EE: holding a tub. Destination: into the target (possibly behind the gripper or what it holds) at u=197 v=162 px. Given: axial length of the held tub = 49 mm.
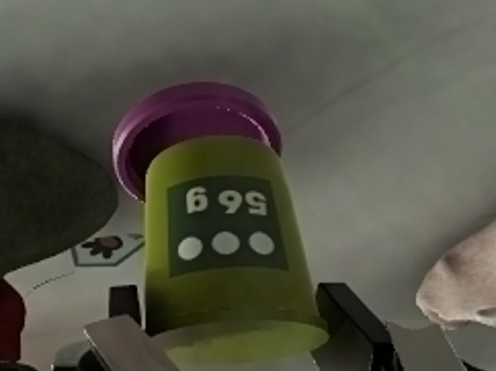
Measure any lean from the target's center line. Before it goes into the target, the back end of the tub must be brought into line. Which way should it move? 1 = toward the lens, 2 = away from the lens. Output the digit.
1
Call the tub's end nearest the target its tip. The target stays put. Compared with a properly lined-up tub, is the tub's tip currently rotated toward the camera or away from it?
The tip is rotated 13° toward the camera.
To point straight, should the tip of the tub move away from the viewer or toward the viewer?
away
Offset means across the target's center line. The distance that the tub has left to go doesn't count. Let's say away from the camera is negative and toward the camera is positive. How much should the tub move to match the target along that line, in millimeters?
-9.9 mm
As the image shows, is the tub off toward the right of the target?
Yes
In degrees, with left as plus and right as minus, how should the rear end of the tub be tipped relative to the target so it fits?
-2°
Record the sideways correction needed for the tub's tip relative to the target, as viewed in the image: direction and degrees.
Left, 2°
